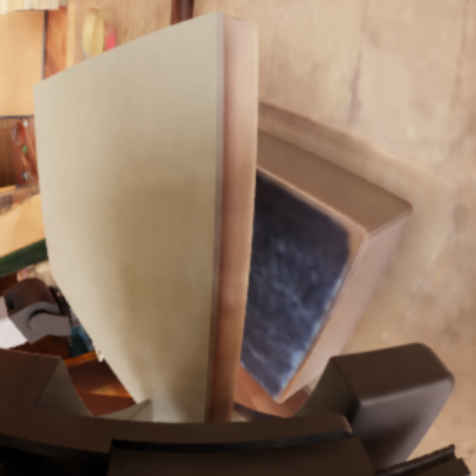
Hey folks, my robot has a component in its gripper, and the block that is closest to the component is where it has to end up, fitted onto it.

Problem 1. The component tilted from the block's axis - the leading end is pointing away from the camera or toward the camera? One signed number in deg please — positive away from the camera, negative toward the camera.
1

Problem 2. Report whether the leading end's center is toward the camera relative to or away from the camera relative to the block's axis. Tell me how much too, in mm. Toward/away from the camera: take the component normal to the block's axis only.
away, 0.9 mm

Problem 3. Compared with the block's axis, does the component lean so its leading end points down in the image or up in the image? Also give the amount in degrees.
down, 1°

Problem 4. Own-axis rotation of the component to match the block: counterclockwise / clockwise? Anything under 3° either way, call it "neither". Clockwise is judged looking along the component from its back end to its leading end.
clockwise

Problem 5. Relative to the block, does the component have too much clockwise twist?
No.

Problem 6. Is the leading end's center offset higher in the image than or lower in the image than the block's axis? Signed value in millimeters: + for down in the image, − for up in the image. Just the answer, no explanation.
0.6

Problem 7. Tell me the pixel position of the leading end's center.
(102, 219)

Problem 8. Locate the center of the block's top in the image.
(162, 205)

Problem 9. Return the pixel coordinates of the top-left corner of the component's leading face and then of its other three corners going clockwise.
(49, 84), (259, 21), (225, 464), (65, 271)

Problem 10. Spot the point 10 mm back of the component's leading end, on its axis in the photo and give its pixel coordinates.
(85, 223)

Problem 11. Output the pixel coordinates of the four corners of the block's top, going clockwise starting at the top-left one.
(94, 84), (370, 233), (278, 406), (93, 196)

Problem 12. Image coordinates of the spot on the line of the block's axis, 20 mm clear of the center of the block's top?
(131, 212)

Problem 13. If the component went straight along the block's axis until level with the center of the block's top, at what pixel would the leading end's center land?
(161, 207)

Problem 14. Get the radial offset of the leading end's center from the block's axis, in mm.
1.0 mm

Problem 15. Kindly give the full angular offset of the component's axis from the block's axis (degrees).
2°
